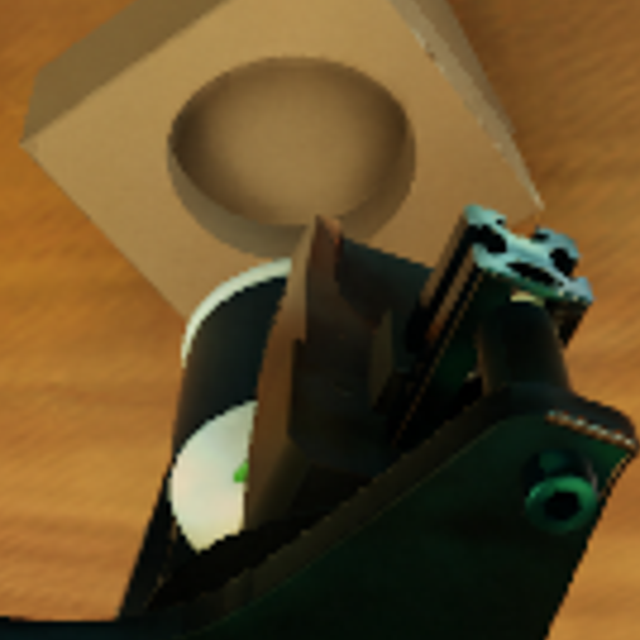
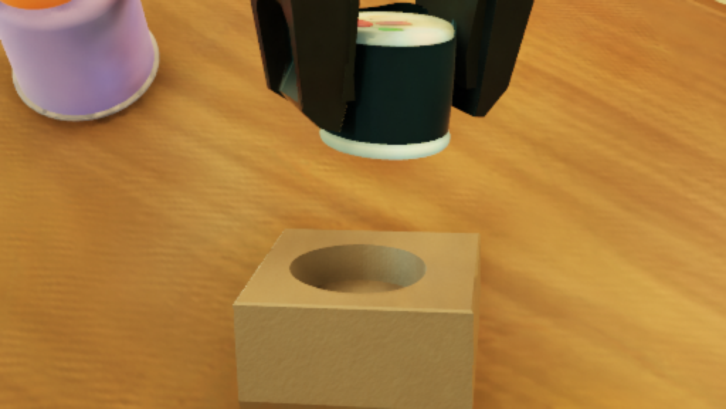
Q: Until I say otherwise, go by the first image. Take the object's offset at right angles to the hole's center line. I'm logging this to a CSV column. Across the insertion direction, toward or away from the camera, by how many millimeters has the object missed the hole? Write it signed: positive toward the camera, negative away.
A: -11.8
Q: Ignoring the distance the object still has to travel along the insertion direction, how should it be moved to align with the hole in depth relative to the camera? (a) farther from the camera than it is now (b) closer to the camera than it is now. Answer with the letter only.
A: b
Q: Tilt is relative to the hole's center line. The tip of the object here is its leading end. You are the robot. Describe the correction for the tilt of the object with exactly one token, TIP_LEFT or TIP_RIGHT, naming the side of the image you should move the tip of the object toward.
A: TIP_LEFT
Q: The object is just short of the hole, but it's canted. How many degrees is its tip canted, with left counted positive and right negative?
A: -3°
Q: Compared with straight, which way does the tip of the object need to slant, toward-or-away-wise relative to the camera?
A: Toward the camera
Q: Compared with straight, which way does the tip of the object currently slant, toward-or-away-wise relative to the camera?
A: Away from the camera
